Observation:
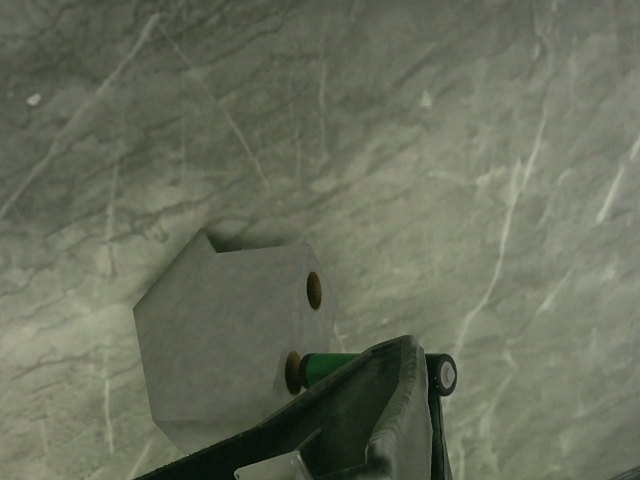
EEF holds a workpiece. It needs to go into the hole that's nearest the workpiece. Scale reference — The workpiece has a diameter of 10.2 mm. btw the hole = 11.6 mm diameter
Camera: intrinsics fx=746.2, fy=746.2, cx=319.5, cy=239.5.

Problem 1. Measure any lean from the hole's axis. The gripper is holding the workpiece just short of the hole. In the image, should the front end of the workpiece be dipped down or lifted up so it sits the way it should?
down
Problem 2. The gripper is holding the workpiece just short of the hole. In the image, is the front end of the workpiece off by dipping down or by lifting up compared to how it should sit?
up
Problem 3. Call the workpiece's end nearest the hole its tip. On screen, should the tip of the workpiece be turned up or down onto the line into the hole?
down
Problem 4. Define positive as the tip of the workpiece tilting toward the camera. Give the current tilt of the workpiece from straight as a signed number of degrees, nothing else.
-17.4
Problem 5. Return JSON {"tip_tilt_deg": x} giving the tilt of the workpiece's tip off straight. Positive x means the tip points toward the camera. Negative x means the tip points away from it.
{"tip_tilt_deg": -17.4}
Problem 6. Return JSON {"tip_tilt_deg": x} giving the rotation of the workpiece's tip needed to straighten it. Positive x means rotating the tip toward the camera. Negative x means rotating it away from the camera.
{"tip_tilt_deg": 17.4}
